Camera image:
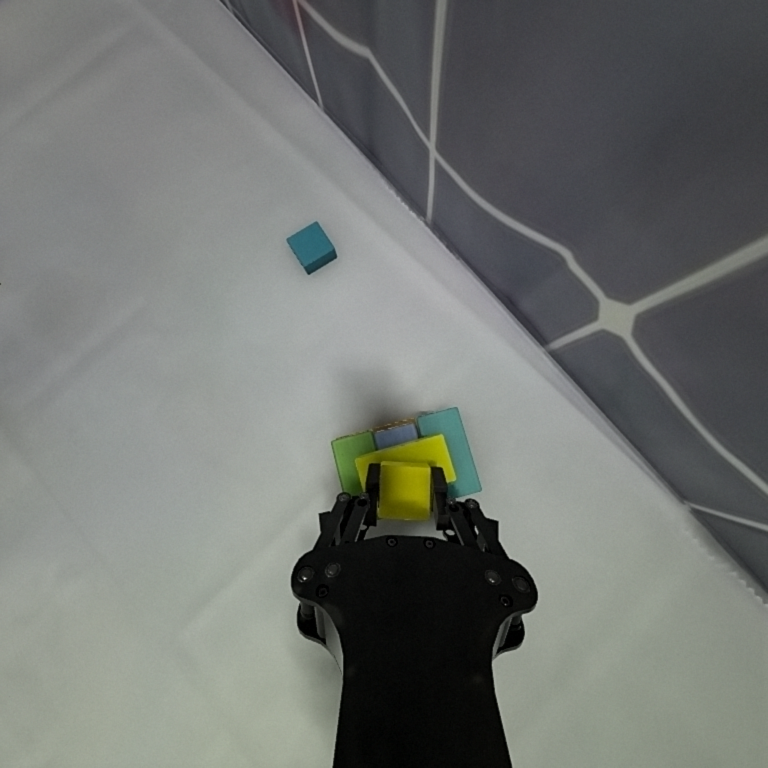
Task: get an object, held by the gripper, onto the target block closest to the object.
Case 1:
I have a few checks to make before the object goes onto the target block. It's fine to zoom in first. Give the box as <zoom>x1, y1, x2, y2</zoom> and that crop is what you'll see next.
<zoom>320, 390, 510, 580</zoom>
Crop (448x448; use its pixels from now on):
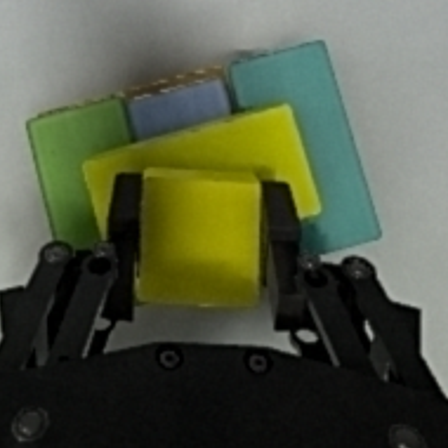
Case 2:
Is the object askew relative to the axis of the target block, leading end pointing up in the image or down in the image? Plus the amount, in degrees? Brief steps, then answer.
Leading end at [197, 227]
10 mm back along its center line: [199, 237]
If it were straight, that would be at [199, 236]
The difference has a component of 1.6 px down in the image
At about 4.07 px/mm, that's 1.6 / 4.07 = 0.4 mm
Its rear end leans asin(0.4 / 10) = 2° that way, so its leading end points up in the image
=> 2 deg up
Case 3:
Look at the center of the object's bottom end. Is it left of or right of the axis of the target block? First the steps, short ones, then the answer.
Leading end at [197, 227], target block at [201, 187]
Gap along the axis ≈ 2.7 mm
Pushed straight on, it lands at [196, 225]
Its miss has a component of 4.9 px left
Scale that way ≈ 3.66 px/mm
Offset = 4.9 / 3.66 = 1.3 mm
=> left
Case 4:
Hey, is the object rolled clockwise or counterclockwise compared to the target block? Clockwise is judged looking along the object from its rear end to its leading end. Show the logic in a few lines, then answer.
Across its leading end, its midline runs from [141, 224] to [253, 230]
Matched to the target block, that would run from [143, 242] to [250, 212]
So it's rolled about 19° clockwise
=> clockwise
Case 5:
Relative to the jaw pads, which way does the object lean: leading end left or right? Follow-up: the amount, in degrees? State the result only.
0 deg
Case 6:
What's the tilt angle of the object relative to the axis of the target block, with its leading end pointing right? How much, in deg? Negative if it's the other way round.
0
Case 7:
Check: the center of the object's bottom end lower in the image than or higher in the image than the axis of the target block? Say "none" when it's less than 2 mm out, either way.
lower
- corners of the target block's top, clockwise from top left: [80, 162], [290, 102], [323, 212], [110, 274]
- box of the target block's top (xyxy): [80, 102, 323, 274]
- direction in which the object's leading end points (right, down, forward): [0.02, 0.09, 1.00]
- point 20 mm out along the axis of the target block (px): [205, 200]
